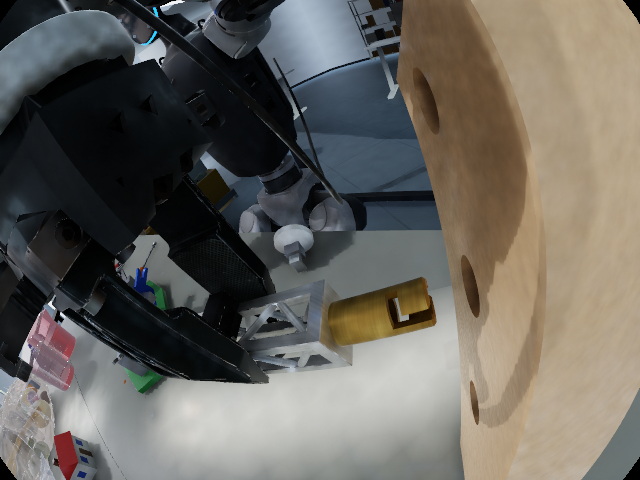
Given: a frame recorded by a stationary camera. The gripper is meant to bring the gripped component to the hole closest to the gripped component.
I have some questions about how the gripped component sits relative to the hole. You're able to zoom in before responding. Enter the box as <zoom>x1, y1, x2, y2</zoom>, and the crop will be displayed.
<zoom>230, 100, 580, 450</zoom>
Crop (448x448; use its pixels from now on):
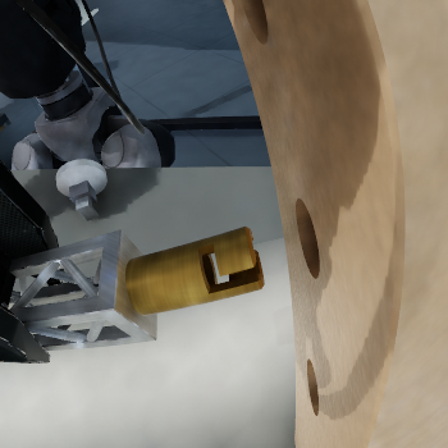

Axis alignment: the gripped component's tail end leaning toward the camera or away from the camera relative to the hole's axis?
away

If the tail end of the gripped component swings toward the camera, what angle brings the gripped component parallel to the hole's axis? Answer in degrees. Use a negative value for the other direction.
7

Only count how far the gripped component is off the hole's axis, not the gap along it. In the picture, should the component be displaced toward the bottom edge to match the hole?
No

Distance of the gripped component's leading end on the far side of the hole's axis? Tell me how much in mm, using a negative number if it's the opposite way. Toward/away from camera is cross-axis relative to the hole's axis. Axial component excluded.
1.7

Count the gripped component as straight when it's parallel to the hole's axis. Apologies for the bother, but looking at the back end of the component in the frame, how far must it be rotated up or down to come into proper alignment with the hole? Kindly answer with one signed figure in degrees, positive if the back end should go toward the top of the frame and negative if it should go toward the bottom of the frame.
+3°
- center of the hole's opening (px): (307, 238)
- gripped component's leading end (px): (257, 256)
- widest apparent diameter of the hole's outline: 82 px
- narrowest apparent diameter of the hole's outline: 16 px
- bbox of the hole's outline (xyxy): [295, 198, 319, 278]
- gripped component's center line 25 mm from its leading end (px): (157, 282)
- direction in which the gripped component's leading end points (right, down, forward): [0.86, -0.32, -0.39]
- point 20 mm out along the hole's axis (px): (222, 259)
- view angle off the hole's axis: 78°
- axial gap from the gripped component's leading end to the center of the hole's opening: 11.9 mm
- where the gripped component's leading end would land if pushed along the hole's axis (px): (306, 243)
